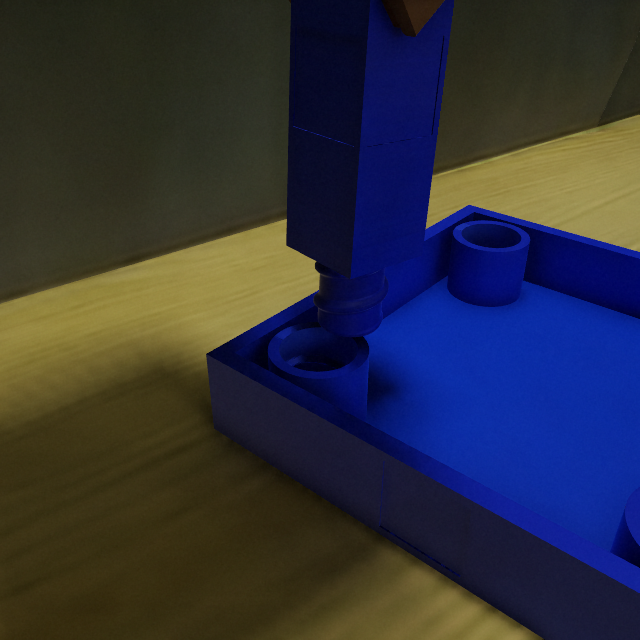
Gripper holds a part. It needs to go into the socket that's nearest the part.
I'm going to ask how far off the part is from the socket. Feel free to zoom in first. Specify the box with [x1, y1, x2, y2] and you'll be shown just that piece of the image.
[190, 30, 550, 390]
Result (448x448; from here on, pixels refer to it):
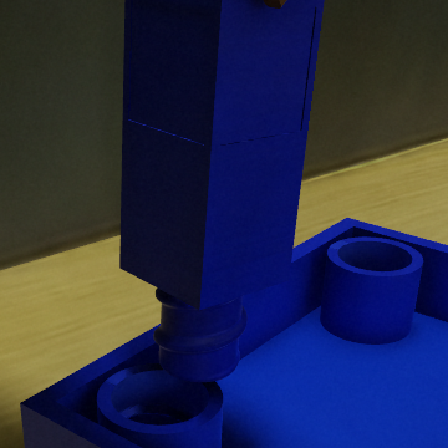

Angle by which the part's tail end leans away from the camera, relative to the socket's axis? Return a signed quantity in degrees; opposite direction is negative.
2.8

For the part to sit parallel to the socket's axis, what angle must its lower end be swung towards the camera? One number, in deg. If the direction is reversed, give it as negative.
-2.8

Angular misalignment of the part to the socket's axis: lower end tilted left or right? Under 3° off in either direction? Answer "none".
none

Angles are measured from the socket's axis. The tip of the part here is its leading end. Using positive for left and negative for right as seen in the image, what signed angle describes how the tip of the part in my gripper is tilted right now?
2.4°

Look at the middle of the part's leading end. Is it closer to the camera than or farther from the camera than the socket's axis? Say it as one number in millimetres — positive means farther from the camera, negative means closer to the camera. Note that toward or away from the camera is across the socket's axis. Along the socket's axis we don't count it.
11
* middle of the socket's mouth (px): (160, 396)
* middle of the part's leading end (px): (198, 363)
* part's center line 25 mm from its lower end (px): (204, 274)
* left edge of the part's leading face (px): (158, 361)
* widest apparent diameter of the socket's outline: 98 px
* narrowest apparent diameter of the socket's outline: 55 px
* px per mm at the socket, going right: 4.0
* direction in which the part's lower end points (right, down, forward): [-0.04, 0.88, 0.48]
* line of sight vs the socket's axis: 56.0°
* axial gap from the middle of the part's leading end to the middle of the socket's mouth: 3 mm
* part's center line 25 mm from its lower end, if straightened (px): (200, 276)
